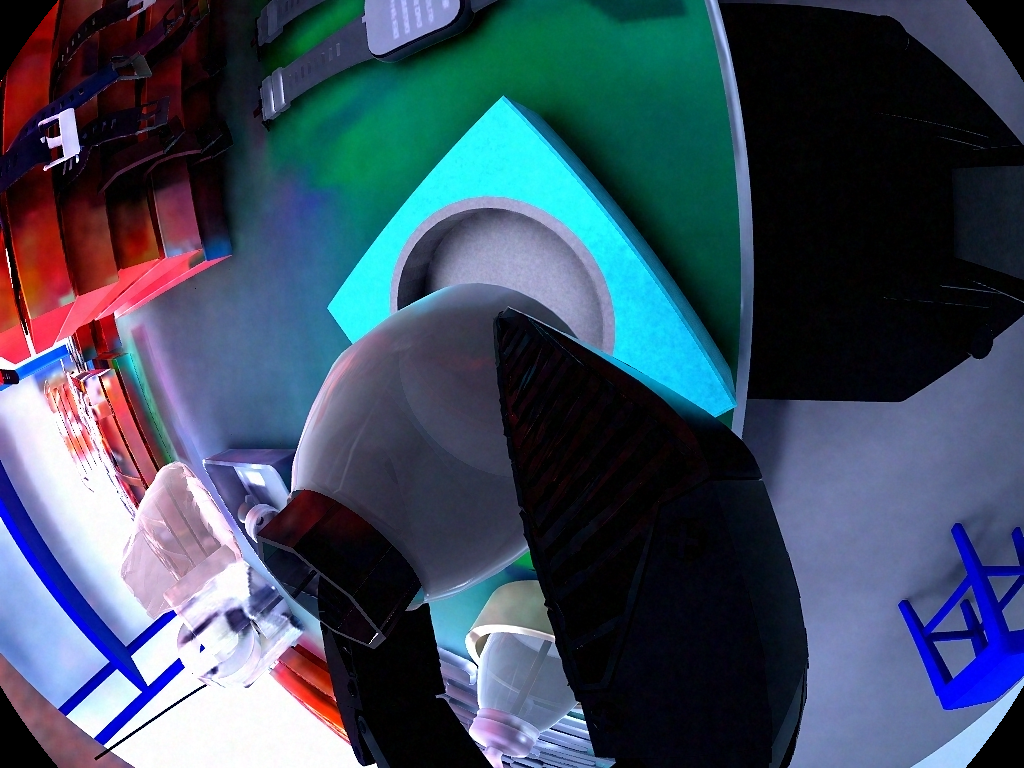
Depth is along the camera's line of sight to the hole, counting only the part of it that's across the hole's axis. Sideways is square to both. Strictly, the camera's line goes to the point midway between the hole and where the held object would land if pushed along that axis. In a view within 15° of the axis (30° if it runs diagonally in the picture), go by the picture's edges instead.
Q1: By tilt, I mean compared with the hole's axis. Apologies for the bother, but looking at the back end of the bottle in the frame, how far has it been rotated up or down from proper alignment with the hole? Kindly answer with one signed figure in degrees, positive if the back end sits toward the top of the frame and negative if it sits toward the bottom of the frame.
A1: -4°
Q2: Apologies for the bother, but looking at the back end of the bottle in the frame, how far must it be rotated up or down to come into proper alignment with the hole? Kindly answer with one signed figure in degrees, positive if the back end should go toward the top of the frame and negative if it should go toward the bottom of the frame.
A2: +4°
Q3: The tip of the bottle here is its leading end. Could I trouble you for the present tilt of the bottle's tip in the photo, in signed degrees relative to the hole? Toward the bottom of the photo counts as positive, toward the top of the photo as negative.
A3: -4°
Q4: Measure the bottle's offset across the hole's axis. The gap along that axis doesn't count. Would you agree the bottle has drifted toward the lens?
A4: No
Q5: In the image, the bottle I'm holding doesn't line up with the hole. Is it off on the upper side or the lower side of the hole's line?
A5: lower
